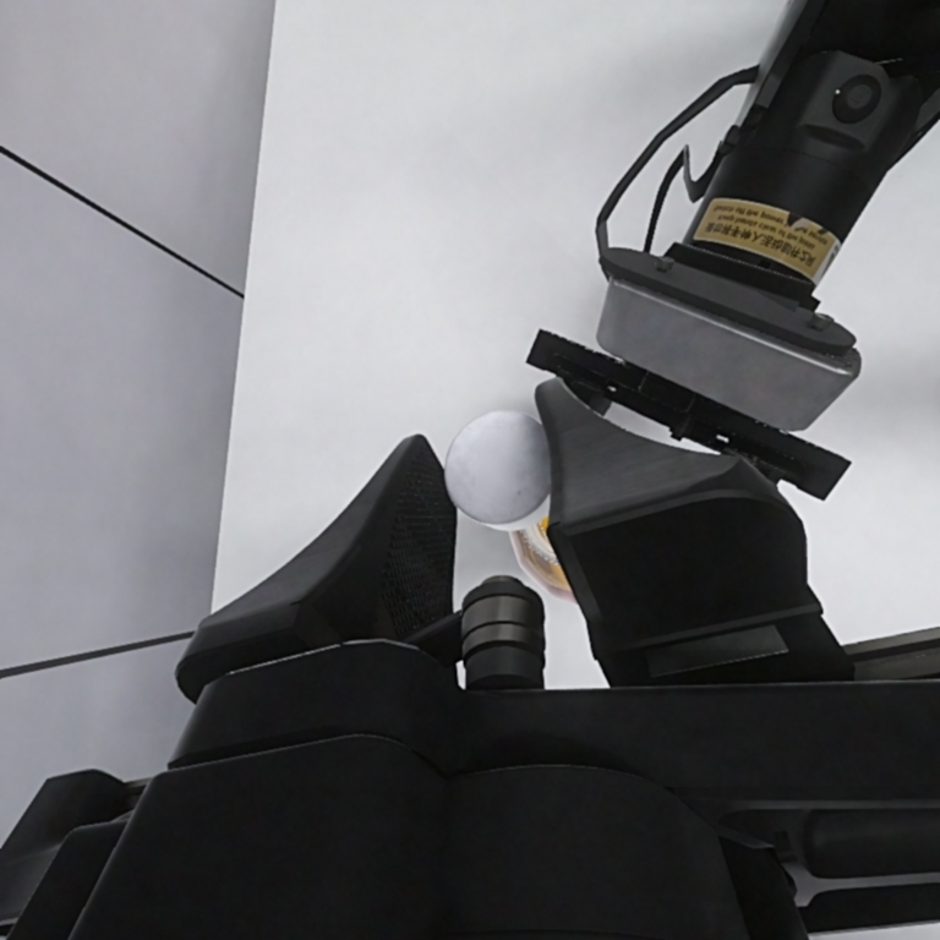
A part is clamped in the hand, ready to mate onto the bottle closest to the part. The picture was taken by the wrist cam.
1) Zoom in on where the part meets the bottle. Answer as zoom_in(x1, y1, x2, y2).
zoom_in(340, 340, 660, 660)
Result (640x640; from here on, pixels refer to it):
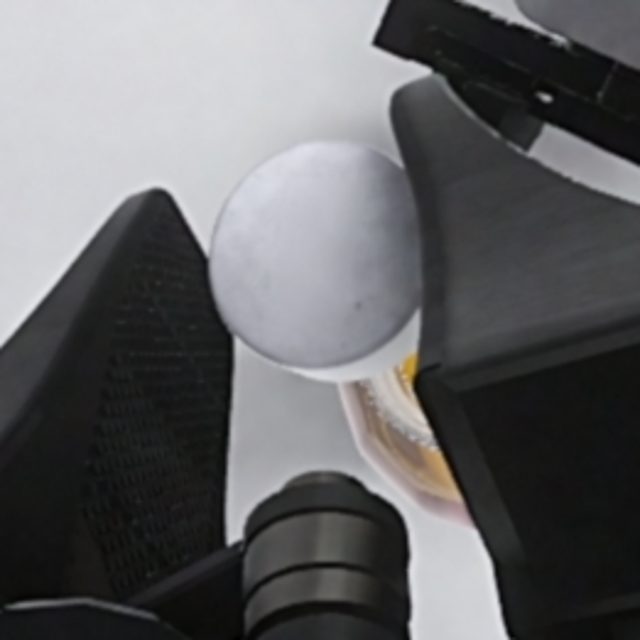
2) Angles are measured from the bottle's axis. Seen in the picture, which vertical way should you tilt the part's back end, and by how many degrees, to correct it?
Down, 6°
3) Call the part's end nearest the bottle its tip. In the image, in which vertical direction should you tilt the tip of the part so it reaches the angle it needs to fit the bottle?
Up
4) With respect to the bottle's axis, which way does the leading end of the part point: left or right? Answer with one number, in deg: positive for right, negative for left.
+2
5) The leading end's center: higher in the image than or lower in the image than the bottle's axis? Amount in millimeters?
higher, 11 mm
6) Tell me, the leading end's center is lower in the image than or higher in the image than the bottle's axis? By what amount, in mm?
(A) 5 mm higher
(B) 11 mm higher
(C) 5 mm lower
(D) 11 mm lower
B
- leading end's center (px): [343, 271]
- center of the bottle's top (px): [446, 350]
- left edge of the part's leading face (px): [241, 277]
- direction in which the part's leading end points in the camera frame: [0.37, 0.24, 0.90]
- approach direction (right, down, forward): [0.34, 0.14, 0.93]
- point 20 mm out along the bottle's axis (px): [420, 342]
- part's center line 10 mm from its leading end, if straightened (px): [322, 261]
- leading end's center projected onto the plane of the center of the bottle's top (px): [355, 277]
